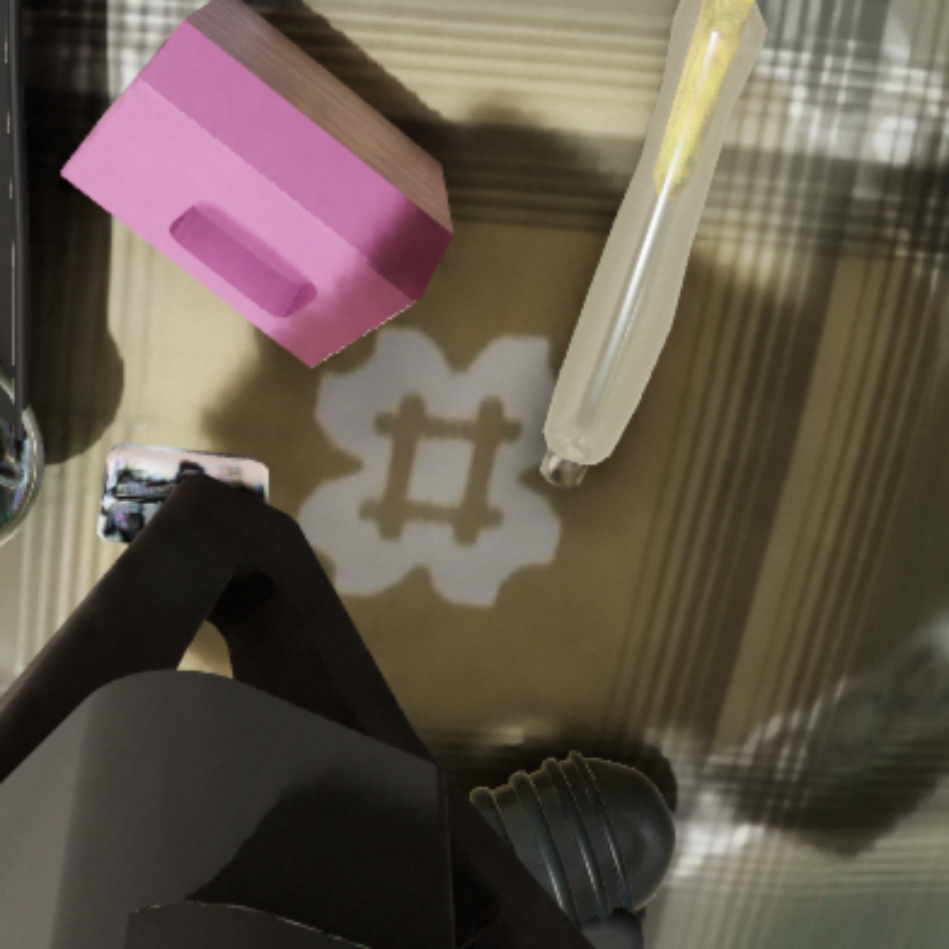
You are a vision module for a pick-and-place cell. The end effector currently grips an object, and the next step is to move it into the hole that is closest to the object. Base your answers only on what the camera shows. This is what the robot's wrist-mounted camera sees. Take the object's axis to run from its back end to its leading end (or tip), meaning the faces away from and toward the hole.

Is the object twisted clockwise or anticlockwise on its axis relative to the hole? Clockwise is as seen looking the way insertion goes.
Anticlockwise
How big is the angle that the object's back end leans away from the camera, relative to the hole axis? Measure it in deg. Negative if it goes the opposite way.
-15
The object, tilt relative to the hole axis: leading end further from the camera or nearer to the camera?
Further
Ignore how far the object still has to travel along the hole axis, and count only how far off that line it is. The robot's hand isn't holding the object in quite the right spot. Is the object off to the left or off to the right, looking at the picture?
It's off to the right.
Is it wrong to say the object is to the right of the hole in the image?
No
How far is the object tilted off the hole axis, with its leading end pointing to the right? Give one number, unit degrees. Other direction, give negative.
-23
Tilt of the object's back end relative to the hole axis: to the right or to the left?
Right
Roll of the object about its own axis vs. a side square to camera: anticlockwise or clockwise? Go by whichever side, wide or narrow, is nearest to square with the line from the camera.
Clockwise
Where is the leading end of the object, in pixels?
(184, 474)
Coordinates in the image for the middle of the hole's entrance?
(243, 260)
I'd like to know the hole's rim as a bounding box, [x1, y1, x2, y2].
[162, 193, 327, 323]
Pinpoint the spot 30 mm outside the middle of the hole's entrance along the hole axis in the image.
(130, 439)
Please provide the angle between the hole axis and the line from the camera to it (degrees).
57
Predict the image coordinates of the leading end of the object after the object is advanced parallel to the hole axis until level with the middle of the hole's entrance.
(296, 286)
